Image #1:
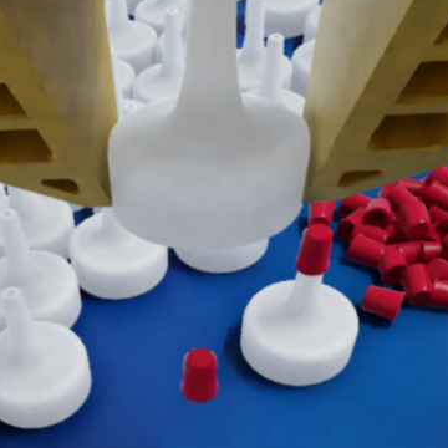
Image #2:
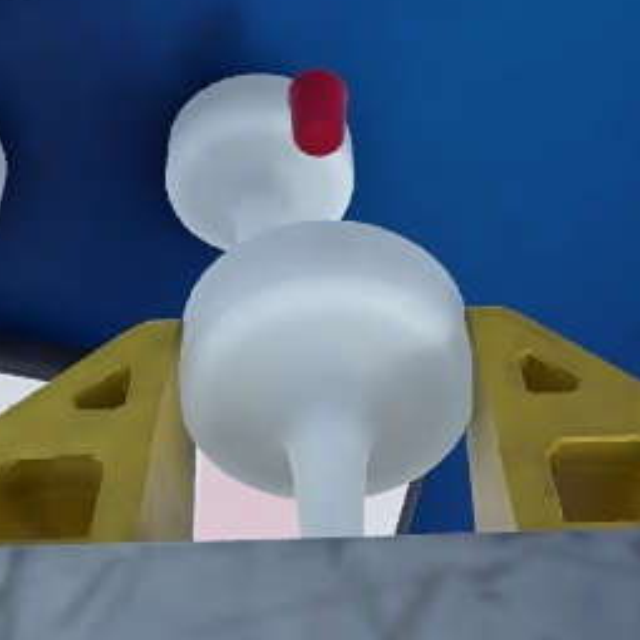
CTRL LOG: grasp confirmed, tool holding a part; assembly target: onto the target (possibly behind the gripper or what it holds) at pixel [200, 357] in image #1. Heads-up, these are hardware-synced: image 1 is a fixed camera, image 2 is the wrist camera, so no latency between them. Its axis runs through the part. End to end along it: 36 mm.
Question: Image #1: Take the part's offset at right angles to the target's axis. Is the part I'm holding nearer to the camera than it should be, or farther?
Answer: It's farther than it should be.

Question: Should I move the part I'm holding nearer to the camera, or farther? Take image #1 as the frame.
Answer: I should move it nearer.

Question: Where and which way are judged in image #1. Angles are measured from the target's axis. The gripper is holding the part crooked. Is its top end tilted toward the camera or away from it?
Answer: away

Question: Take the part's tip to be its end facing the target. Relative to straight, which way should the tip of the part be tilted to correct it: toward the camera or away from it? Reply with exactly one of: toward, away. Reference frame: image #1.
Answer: away

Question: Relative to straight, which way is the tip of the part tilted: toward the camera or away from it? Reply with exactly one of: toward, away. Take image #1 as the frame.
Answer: toward
